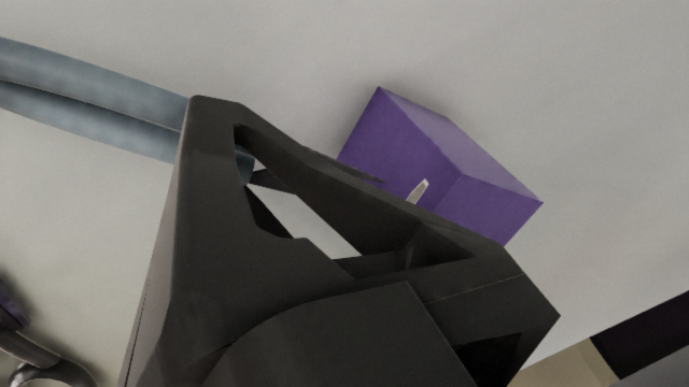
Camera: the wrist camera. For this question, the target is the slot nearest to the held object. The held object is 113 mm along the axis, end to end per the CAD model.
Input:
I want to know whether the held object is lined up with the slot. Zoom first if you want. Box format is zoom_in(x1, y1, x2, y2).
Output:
zoom_in(320, 140, 450, 270)
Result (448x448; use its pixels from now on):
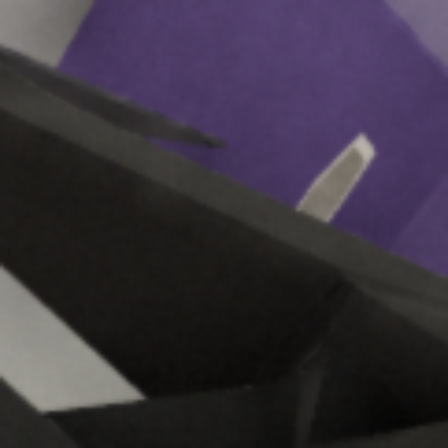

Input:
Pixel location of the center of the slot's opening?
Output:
[305, 224]

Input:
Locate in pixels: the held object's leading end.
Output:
[191, 196]

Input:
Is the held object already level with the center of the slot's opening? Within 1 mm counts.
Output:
No

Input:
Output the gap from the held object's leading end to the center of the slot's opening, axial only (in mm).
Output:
6

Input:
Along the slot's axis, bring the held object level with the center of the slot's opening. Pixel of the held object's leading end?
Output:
[236, 208]

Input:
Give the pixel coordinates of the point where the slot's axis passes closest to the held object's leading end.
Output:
[258, 212]

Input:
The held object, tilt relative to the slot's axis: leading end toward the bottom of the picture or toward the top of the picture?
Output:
Down

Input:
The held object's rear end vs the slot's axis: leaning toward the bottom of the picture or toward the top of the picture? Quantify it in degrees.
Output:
3° up

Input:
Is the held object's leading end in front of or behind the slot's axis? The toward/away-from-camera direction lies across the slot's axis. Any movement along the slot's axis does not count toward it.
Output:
Behind

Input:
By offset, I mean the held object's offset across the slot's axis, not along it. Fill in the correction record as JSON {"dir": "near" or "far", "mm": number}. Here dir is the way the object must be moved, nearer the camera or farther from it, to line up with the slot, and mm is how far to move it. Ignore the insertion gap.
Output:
{"dir": "near", "mm": 11}

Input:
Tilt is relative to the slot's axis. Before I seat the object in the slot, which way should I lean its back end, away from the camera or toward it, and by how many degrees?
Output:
Toward the camera, by 6 degrees.

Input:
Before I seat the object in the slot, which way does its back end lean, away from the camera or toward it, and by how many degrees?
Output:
Away from the camera, by 6 degrees.
